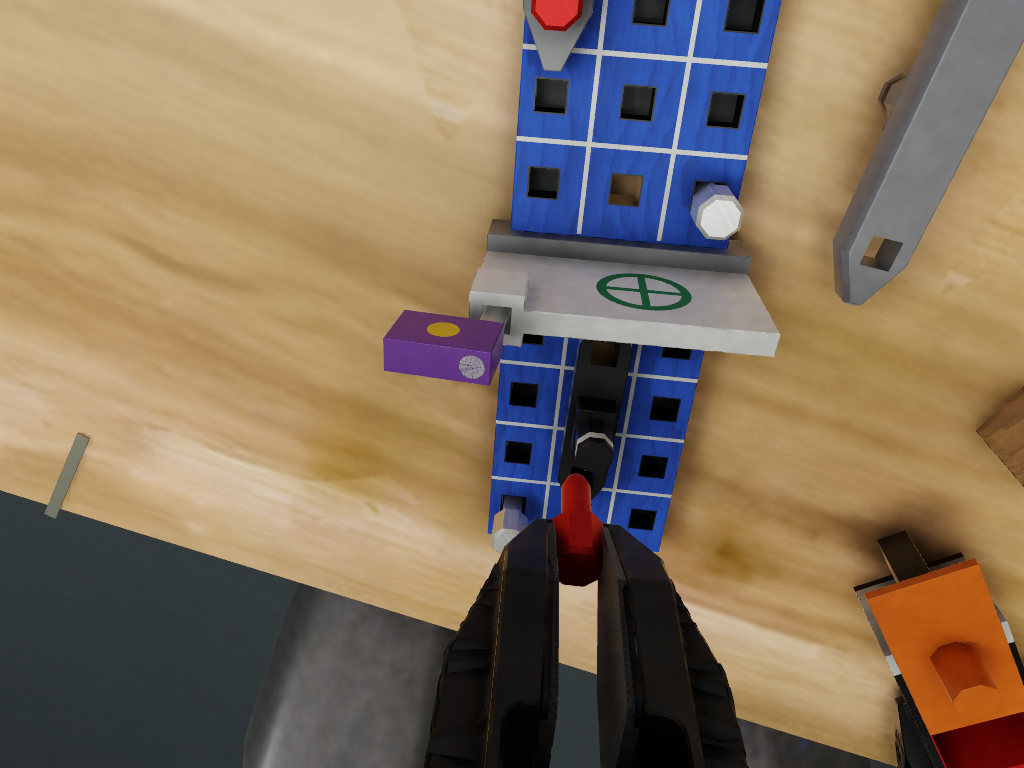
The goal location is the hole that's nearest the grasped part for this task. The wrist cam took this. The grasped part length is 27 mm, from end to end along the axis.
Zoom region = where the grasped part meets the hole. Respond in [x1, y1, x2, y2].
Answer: [410, 220, 780, 590]
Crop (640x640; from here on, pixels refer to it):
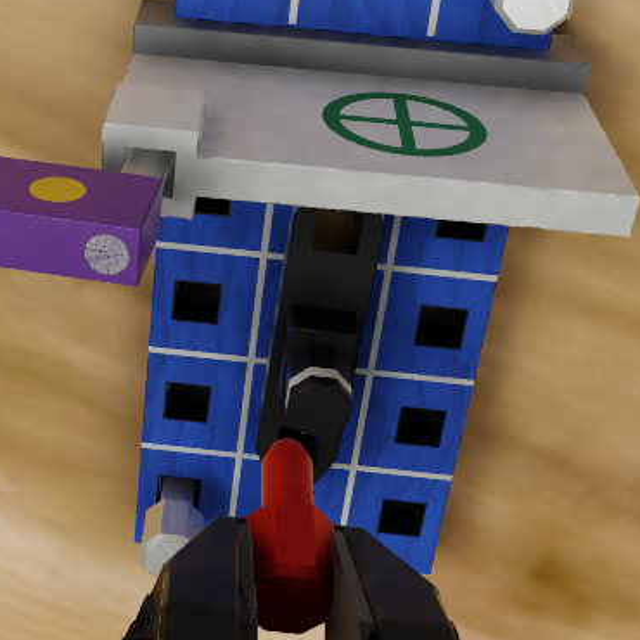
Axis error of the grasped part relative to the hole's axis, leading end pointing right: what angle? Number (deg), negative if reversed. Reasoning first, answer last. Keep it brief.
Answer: Leading end at (286, 449)
20 mm back along its center line: (288, 560)
If it were straight, that would be at (286, 552)
The difference has a component of 1.2 px right
At about 8.58 px/mm, that's 1.2 / 8.58 = 0.1 mm
Its back end leans asin(0.1 / 20) = 0° that way
Answer: 0
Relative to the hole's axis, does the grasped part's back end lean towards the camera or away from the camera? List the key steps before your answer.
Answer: Leading end at (286, 449)
20 mm back along its center line: (288, 560)
If it were straight, that would be at (286, 552)
The difference has a component of 8.7 px away from the camera
At about 6.6 px/mm, that's 8.7 / 6.6 = 1.3 mm
Its back end leans asin(1.3 / 20) = 4° that way, so its leading end points towards the camera
Answer: away
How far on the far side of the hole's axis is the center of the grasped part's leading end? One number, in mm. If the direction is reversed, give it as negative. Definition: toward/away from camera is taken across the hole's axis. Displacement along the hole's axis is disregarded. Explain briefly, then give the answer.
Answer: Leading end at (286, 449), hole at (337, 232)
Gap along the axis ≈ 53.9 mm
Pushed straight in, it lands at (287, 255)
Its miss has a component of 20.9 px away from the camera
Scale that way ≈ 5.37 px/mm
Offset = 20.9 / 5.37 = 3.9 mm
Answer: +3.9
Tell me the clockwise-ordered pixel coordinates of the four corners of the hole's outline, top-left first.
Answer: (317, 208), (364, 214), (356, 255), (310, 249)
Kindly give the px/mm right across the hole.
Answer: 6.1
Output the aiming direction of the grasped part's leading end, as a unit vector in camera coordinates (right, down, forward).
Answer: [0.06, -0.54, 0.84]
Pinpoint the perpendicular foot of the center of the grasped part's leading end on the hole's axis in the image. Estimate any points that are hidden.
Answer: (351, 423)
